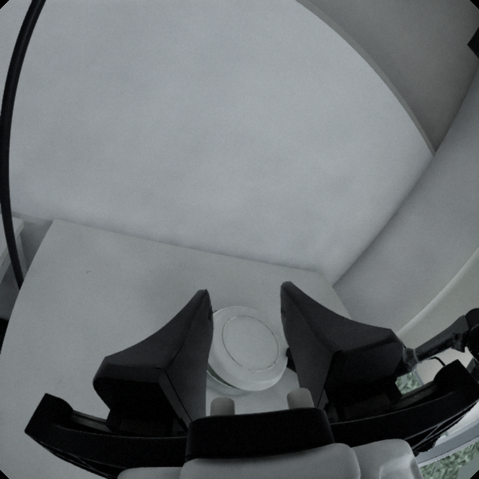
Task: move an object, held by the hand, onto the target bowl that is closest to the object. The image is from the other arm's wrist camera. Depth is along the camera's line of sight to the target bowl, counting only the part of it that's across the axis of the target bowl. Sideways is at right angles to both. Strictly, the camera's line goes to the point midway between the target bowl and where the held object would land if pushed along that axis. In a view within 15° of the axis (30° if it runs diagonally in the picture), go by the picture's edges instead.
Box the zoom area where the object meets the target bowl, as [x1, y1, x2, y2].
[180, 270, 340, 430]
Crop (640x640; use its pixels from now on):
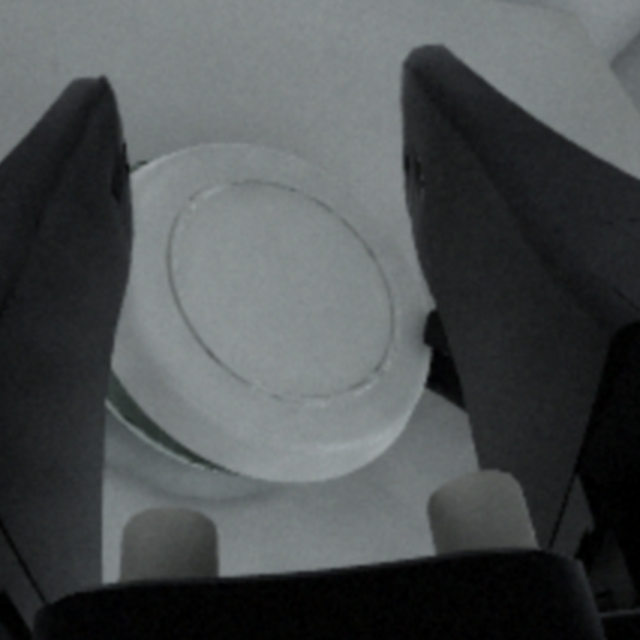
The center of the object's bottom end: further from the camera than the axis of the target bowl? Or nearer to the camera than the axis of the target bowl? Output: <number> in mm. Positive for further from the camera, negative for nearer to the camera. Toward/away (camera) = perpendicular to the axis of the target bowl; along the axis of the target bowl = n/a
-1.1
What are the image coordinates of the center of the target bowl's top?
(238, 304)
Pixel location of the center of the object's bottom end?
(266, 304)
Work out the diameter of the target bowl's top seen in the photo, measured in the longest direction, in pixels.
366 px
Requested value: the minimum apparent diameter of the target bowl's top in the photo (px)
285 px
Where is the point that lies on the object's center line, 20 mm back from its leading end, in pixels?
(287, 286)
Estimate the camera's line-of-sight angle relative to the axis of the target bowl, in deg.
39 deg
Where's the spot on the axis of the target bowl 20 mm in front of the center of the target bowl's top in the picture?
(257, 286)
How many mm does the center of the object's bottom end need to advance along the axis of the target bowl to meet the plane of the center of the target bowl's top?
16.7 mm
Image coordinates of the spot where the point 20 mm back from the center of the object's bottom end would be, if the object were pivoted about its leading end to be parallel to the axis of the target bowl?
(286, 286)
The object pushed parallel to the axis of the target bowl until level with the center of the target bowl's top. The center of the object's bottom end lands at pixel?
(250, 319)
